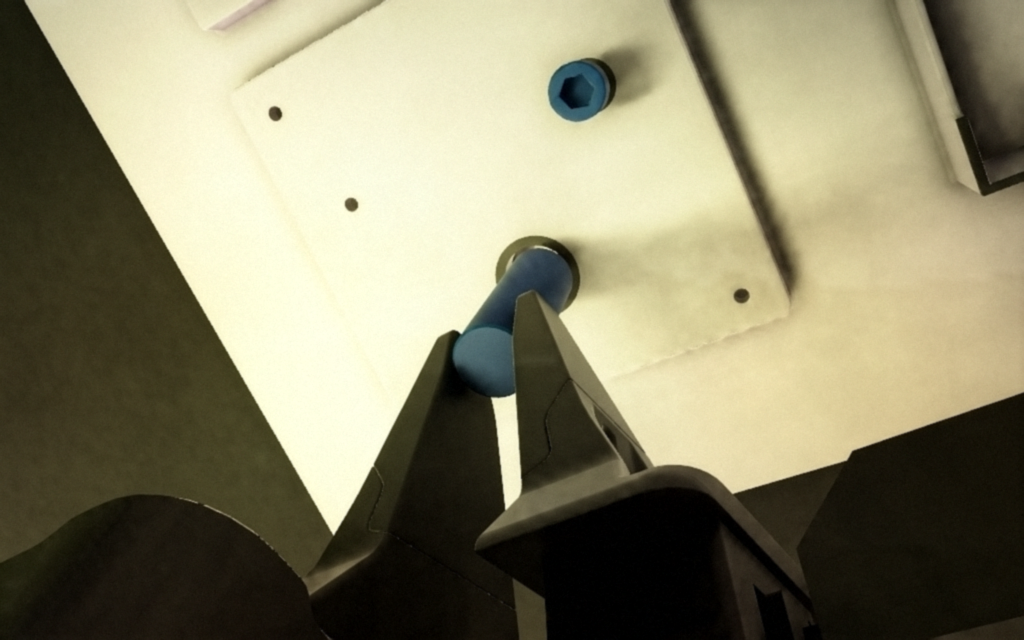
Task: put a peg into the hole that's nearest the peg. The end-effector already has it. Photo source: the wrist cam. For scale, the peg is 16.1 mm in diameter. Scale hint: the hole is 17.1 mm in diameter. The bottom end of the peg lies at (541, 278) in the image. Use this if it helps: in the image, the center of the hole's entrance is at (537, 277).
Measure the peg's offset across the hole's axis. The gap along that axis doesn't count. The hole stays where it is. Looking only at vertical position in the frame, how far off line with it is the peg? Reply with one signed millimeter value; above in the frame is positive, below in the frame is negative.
+1.8 mm

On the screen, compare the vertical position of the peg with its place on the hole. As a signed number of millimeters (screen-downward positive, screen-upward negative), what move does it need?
+1.8 mm

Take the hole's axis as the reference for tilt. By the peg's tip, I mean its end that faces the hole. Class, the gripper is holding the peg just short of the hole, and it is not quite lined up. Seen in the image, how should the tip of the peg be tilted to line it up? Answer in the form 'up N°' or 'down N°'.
down 4°

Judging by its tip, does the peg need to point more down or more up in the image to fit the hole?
down

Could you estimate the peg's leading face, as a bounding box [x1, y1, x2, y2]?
[510, 247, 572, 308]

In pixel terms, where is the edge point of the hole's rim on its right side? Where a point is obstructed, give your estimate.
(570, 279)

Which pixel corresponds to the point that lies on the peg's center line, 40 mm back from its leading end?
(502, 343)

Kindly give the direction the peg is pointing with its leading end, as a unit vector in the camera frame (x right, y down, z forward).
[0.23, -0.38, 0.89]

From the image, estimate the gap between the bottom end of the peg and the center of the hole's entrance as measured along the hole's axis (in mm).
6.2 mm

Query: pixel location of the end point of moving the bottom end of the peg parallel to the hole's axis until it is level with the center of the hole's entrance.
(545, 271)

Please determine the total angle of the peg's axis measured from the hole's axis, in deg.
4°
